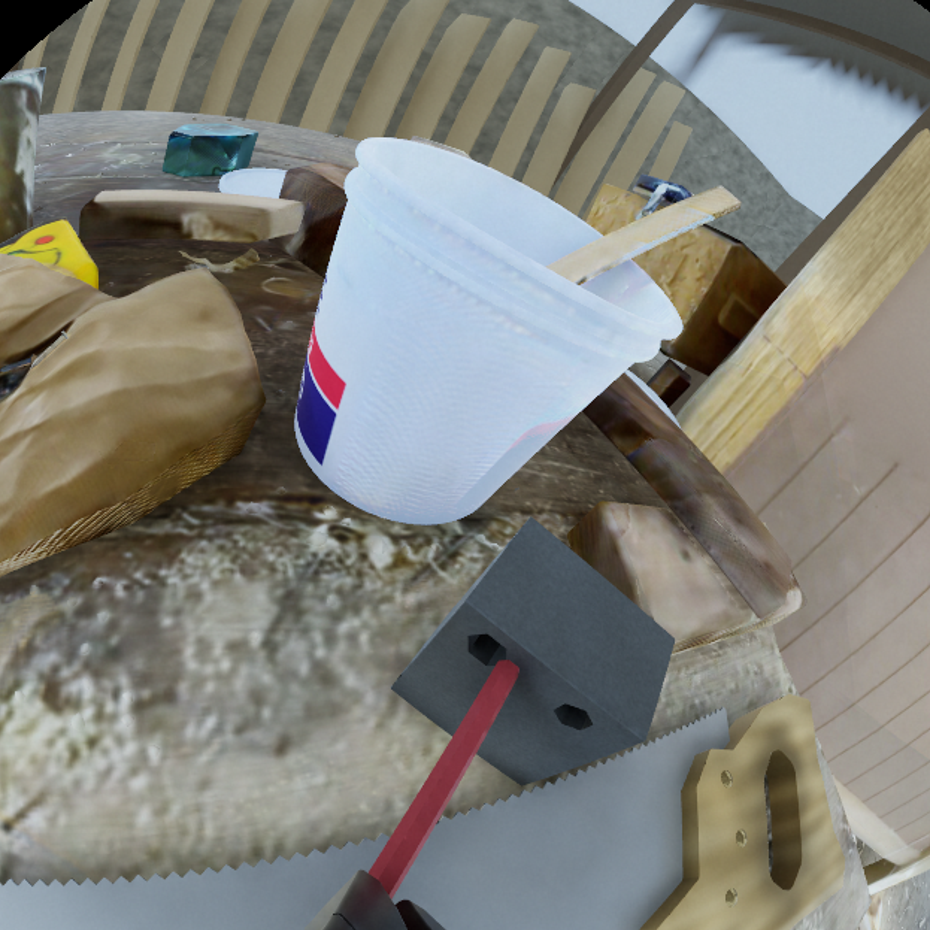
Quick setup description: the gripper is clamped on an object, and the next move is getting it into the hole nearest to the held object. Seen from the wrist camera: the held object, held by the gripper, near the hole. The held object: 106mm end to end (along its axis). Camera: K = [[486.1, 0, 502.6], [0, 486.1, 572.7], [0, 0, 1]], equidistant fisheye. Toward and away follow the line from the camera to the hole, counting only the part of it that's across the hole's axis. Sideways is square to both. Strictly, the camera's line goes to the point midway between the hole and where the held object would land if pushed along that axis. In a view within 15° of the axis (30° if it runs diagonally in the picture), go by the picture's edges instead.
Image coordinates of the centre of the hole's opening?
(486, 650)
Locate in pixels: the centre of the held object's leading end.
(508, 668)
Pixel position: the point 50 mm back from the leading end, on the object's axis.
(400, 852)
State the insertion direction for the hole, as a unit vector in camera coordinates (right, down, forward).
[0.43, -0.58, 0.69]
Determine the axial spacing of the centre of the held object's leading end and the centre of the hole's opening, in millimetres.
1.5 mm
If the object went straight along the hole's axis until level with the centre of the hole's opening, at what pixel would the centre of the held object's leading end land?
(511, 664)
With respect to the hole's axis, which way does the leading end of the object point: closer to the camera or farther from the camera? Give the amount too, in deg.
farther, 5°
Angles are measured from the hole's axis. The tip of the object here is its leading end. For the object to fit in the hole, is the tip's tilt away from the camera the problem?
Yes
